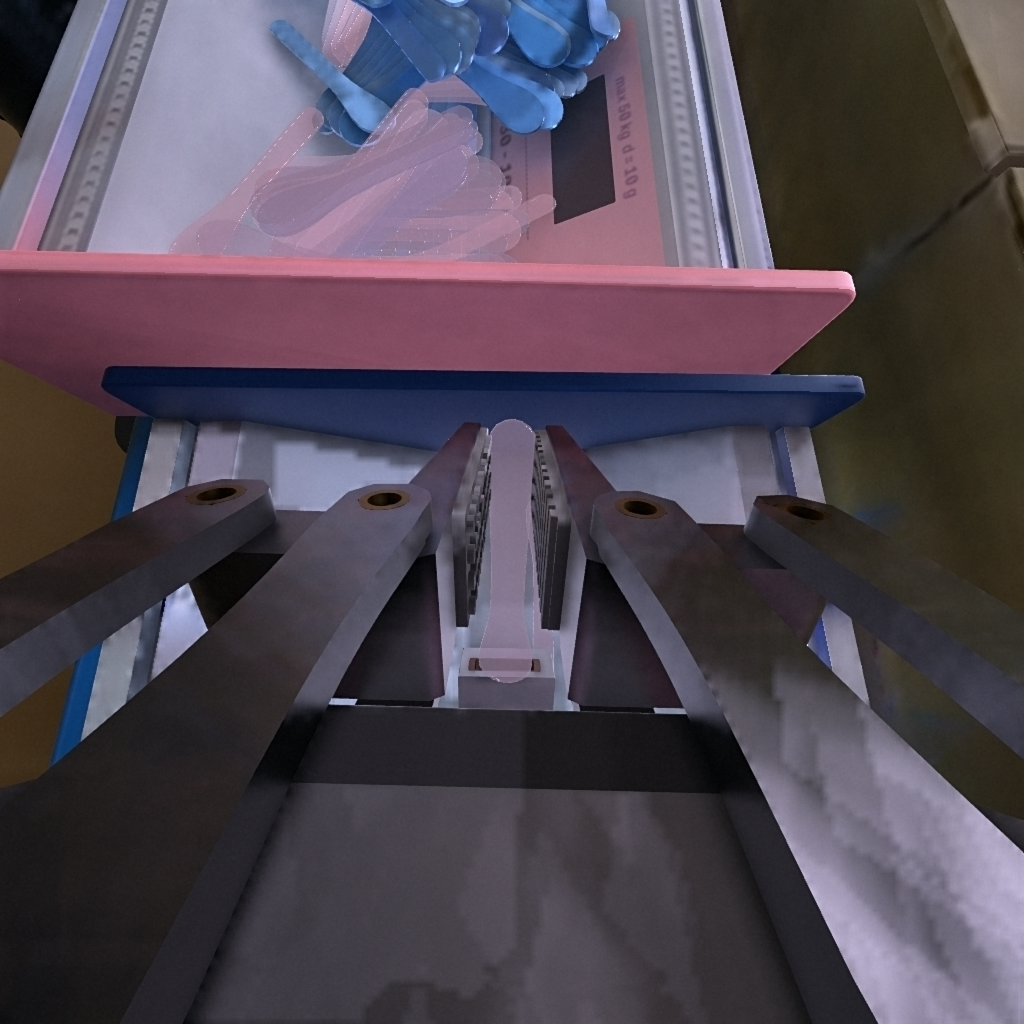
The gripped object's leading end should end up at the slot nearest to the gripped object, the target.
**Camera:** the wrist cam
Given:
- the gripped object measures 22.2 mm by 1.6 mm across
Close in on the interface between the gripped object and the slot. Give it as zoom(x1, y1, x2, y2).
zoom(330, 450, 610, 730)
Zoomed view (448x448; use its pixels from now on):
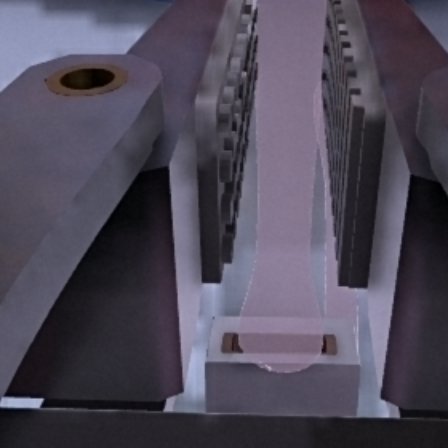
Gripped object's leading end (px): [279, 370]
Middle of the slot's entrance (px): [279, 343]
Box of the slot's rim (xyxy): [231, 334, 327, 352]
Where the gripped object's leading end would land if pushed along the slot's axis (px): [279, 374]

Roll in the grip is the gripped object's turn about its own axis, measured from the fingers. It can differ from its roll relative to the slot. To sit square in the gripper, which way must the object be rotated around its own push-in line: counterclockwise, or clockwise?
It must be rotated counterclockwise, by 5 degrees.

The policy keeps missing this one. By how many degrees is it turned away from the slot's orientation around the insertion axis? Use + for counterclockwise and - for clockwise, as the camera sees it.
-6°

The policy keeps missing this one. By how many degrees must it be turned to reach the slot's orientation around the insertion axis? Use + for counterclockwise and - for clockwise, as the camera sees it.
6°

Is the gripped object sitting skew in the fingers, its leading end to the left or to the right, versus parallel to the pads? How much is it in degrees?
0°

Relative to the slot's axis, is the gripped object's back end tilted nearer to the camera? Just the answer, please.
Yes

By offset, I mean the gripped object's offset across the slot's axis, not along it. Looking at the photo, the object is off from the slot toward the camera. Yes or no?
Yes

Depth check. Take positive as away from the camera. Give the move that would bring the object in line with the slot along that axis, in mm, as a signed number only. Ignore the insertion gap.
+12
